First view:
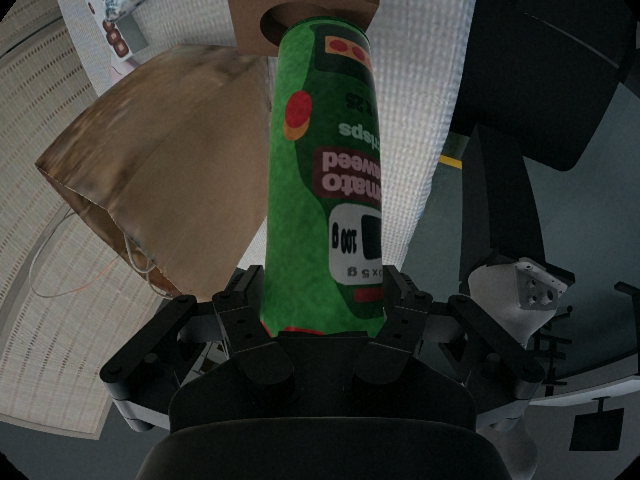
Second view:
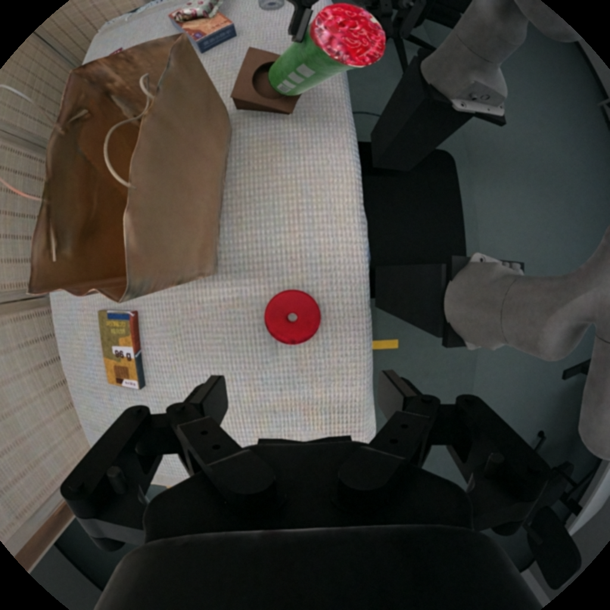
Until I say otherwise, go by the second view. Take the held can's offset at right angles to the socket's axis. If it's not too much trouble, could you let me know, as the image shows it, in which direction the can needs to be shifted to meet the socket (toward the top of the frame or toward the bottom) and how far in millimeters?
Toward the bottom of the frame, 2 mm
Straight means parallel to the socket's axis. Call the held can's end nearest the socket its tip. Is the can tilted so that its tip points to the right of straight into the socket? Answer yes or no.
no
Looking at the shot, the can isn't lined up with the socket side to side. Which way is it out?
Right
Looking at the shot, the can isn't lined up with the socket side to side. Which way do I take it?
Left
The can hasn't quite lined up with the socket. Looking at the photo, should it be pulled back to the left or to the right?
It should be pulled back to the left.
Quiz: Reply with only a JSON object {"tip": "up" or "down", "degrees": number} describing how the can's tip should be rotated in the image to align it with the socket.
{"tip": "up", "degrees": 7}
